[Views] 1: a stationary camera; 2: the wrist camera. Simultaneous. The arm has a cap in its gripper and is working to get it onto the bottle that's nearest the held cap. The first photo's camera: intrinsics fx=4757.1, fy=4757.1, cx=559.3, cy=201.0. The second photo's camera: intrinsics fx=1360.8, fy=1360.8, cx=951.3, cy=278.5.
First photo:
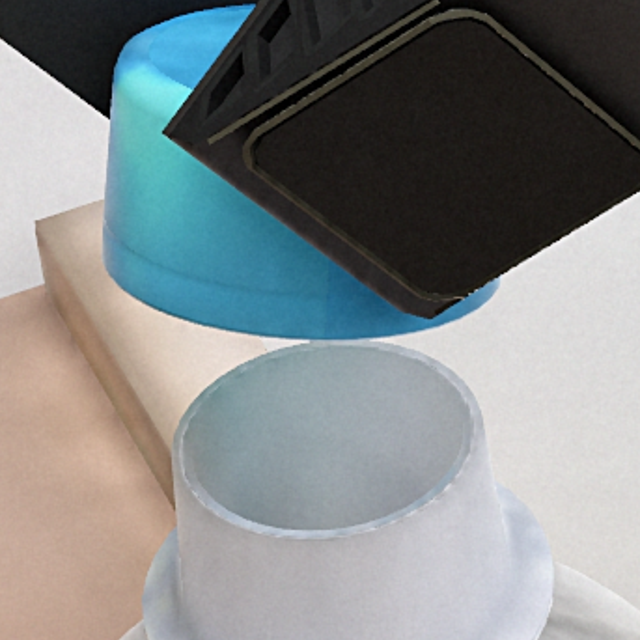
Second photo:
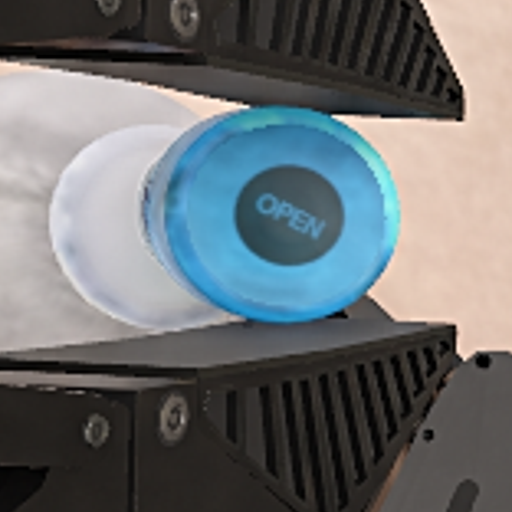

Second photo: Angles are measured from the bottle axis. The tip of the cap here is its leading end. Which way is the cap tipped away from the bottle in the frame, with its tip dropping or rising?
rising

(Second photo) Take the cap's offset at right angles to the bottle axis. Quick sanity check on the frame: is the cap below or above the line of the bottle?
Below

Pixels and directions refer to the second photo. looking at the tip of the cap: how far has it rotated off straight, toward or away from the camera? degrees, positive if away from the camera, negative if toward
+20°

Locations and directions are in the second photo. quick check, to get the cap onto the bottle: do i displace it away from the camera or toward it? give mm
away from the camera, 1.3 mm
